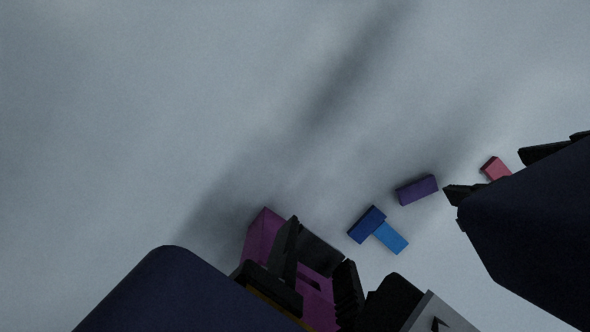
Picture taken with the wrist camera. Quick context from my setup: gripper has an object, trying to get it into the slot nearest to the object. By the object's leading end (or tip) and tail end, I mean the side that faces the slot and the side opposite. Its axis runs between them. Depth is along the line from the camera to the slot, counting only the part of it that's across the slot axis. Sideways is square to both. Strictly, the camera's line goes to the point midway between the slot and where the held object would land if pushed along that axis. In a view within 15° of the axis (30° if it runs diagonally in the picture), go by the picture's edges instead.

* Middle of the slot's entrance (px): (296, 273)
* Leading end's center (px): (305, 264)
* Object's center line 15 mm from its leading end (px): (319, 246)
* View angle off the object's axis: 76°
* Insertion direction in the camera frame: [-0.61, 0.78, 0.12]
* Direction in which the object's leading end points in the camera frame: [-0.64, 0.77, -0.04]
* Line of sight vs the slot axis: 64°
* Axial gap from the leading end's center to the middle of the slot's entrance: 16.2 mm
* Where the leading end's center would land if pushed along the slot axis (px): (290, 281)
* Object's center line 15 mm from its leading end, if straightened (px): (319, 247)
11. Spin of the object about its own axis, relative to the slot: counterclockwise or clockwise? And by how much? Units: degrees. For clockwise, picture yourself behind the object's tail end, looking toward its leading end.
Counterclockwise, 13°
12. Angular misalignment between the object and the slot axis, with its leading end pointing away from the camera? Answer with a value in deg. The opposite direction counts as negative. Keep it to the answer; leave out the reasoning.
-9
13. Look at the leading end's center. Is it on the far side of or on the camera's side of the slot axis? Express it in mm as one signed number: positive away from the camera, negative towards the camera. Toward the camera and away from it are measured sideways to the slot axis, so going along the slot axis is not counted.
-15.1
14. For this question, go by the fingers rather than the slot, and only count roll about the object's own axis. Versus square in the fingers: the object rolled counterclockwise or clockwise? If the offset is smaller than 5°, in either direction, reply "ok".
Counterclockwise
